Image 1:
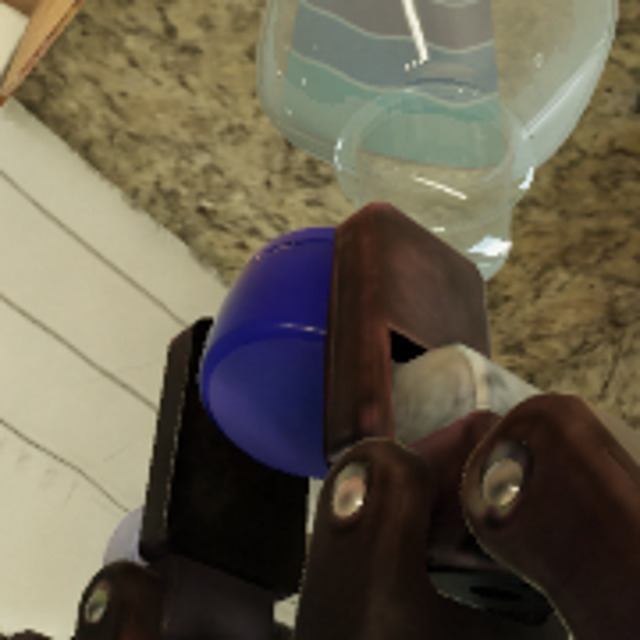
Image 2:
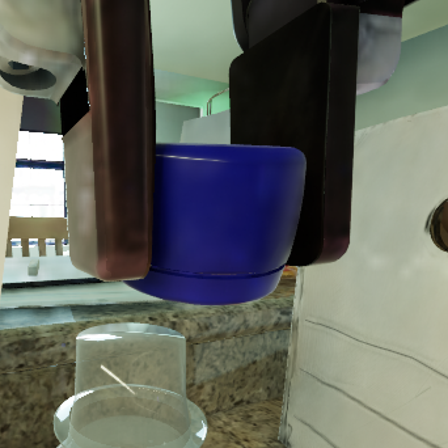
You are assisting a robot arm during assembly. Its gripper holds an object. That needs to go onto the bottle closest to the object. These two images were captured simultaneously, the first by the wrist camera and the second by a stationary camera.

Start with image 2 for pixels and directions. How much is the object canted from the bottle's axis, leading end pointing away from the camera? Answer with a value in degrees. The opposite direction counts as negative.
11

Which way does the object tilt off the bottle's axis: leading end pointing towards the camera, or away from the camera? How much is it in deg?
away, 11°

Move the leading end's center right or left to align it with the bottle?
left

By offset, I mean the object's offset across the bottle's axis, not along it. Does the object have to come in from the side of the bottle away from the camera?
No

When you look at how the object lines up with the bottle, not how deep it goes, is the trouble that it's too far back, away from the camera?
No

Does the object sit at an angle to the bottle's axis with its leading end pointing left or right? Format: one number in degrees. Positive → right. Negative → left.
-3

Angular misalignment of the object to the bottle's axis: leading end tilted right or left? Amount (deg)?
left, 3°
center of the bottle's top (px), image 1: [434, 247]
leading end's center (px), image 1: [339, 303]
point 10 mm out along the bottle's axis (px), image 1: [434, 297]
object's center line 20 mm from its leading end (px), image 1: [309, 403]
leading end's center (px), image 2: [191, 274]
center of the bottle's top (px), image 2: [130, 336]
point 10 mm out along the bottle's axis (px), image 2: [131, 289]
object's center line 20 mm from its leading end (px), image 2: [206, 156]
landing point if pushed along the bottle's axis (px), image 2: [188, 351]
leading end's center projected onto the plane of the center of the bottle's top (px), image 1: [346, 230]
